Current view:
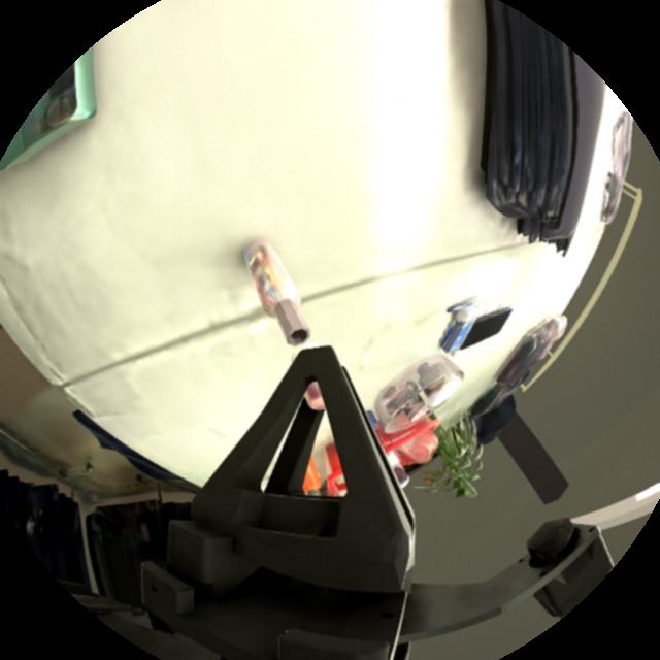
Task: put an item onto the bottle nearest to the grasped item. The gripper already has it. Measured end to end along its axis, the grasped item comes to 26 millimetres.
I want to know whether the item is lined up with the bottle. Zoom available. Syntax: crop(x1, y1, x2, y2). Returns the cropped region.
crop(240, 300, 350, 410)
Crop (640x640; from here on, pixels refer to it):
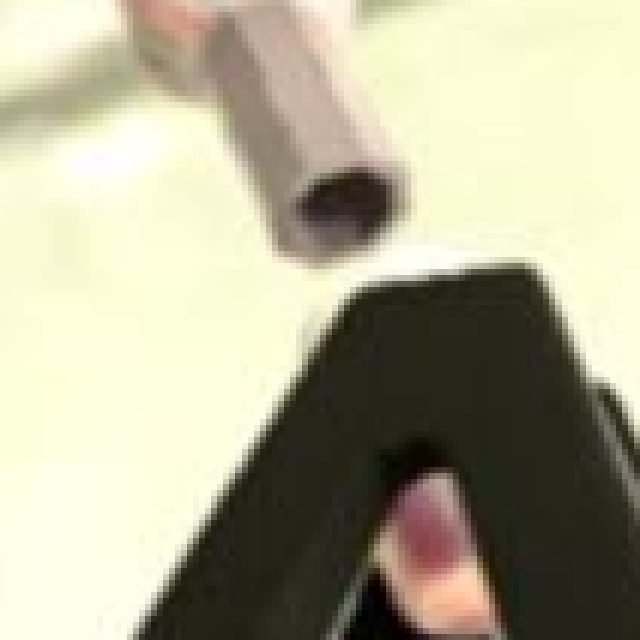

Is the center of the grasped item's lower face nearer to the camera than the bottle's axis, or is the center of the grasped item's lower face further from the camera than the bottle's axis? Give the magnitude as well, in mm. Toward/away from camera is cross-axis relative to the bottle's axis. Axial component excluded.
3.1 mm further

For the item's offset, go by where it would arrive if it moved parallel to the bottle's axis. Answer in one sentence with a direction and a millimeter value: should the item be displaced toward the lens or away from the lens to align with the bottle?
It should be displaced 3.1 mm toward the lens.
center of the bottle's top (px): (342, 213)
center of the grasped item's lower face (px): (392, 315)
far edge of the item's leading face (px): (419, 368)
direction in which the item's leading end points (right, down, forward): [-0.39, -0.66, 0.64]
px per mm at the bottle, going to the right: 12.1
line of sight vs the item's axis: 53 degrees
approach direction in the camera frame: [-0.41, -0.64, 0.65]
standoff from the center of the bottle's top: 9.5 mm
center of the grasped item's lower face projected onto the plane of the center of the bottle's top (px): (352, 236)
